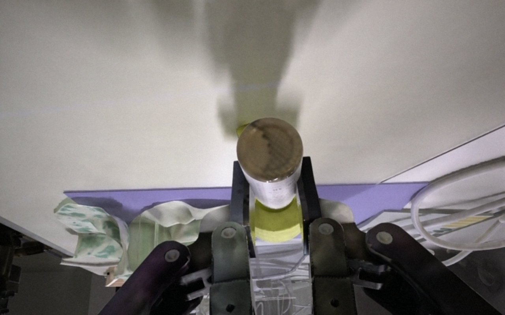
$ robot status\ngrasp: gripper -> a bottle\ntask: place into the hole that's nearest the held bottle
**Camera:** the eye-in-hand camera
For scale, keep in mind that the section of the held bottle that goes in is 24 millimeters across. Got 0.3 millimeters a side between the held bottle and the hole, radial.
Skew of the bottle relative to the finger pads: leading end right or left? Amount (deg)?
0°

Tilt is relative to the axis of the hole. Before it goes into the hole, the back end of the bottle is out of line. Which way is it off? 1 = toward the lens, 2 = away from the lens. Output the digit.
1

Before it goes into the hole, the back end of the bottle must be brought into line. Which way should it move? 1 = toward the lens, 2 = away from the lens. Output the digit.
2
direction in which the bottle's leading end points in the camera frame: [0.08, 0.28, 0.96]
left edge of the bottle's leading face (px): (255, 191)
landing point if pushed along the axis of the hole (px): (275, 190)
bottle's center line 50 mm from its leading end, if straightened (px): (273, 155)
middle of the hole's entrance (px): (274, 190)
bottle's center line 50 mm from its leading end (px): (272, 165)

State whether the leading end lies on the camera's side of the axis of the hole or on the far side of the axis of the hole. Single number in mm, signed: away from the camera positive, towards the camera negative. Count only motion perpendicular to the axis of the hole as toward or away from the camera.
0
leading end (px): (275, 189)
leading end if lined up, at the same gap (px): (274, 189)

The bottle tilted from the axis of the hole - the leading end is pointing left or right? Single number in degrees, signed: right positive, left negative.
1

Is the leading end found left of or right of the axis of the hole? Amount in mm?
right, 1 mm
